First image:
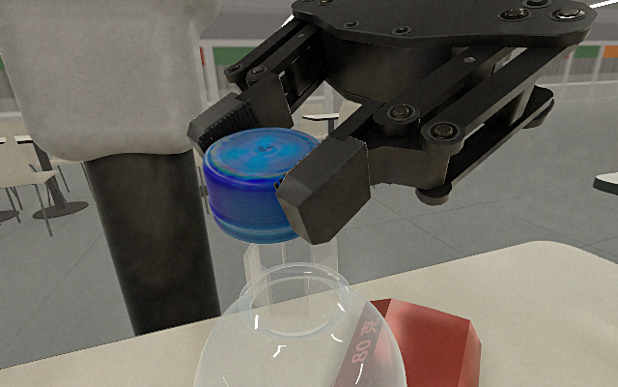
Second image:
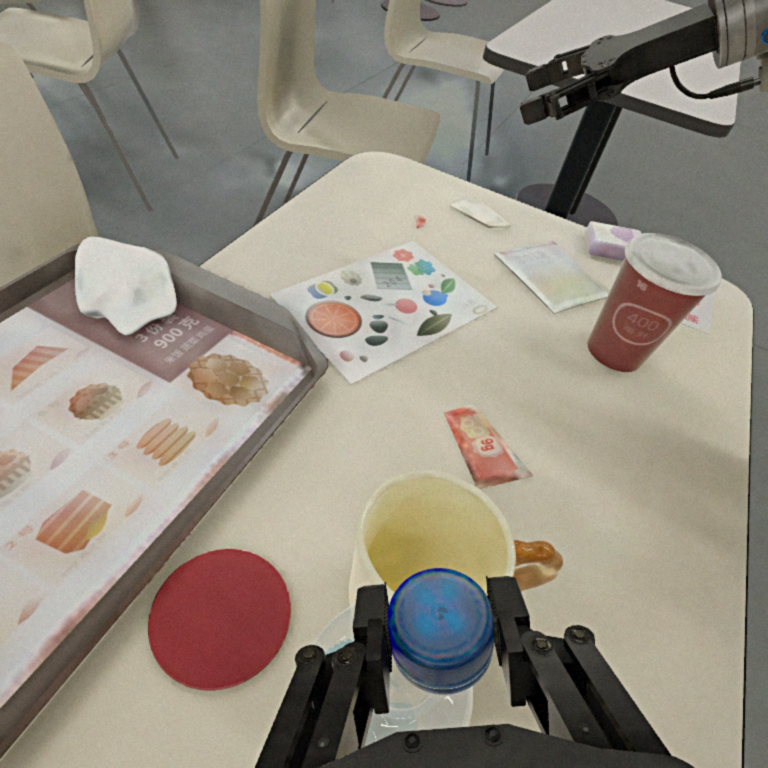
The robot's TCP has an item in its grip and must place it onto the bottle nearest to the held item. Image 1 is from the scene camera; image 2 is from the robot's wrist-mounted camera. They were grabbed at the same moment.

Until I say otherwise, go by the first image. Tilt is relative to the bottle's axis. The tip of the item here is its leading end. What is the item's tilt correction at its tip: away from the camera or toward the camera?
The tip needs 17° toward the camera.
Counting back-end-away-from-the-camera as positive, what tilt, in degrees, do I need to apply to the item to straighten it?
17 degrees
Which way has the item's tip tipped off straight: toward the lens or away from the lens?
Away from the lens, by 17°.
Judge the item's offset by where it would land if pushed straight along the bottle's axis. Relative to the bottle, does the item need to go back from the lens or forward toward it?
Forward toward the lens, 6 mm.
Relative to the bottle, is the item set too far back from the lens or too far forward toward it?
Too far back from the lens, 6 mm.
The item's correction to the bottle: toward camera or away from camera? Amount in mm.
Toward camera, 6 mm.
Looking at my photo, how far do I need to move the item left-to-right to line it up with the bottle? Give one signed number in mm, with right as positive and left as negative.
+5 mm
